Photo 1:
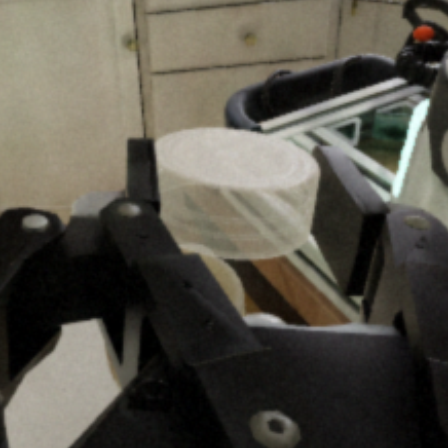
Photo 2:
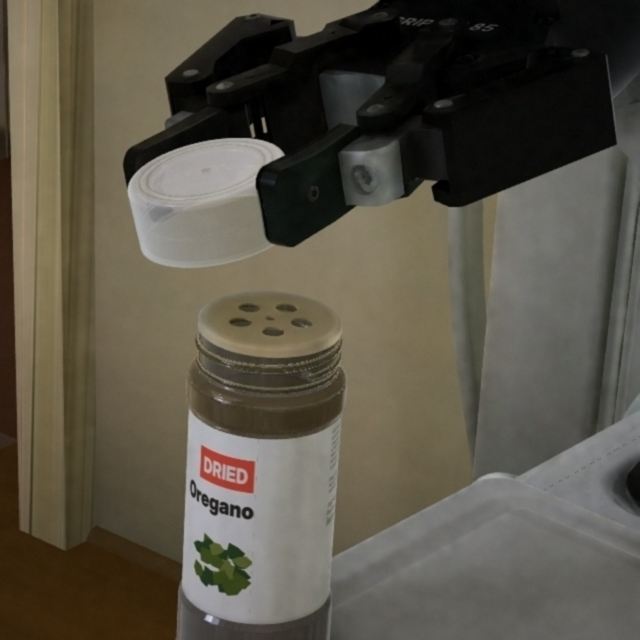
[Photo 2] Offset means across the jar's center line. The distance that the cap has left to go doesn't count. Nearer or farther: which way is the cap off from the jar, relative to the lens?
Farther
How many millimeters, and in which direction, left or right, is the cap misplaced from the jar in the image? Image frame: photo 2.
14.8 mm, left
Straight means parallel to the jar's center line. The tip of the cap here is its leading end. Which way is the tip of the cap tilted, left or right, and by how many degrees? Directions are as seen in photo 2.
Right, 14 degrees
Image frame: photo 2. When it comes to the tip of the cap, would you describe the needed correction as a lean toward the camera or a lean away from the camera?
Toward
